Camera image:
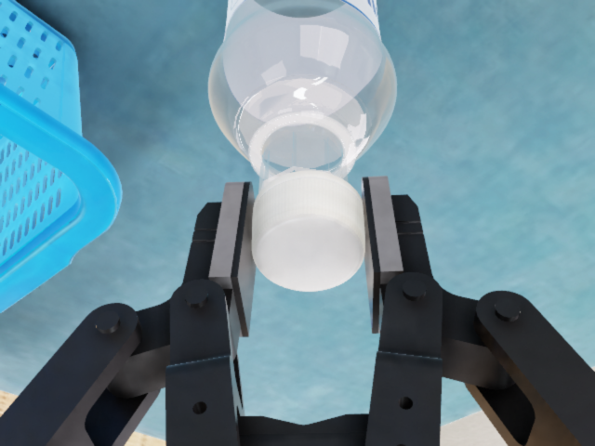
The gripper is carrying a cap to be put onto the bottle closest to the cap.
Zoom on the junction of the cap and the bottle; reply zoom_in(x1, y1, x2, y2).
zoom_in(250, 140, 420, 310)
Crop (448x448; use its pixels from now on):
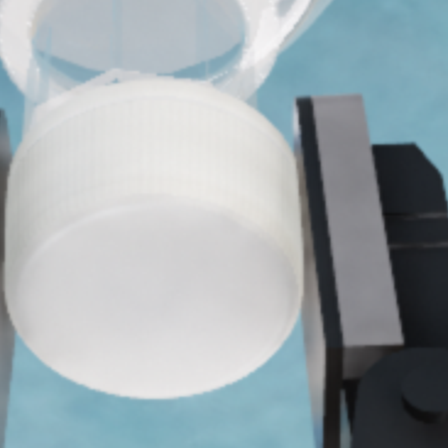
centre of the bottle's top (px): (139,153)
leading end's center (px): (154,192)
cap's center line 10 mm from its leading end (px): (153,258)
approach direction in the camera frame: [0.00, -0.76, 0.64]
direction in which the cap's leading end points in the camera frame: [0.02, -0.68, 0.74]
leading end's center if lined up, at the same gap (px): (139,176)
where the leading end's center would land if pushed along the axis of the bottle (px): (153,170)

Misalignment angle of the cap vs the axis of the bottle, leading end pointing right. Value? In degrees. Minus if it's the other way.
1

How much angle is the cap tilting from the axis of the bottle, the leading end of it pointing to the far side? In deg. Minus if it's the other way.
7

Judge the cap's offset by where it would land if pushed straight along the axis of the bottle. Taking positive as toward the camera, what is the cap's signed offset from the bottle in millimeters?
-2.6 mm

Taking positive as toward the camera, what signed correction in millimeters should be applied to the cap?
+2.6 mm
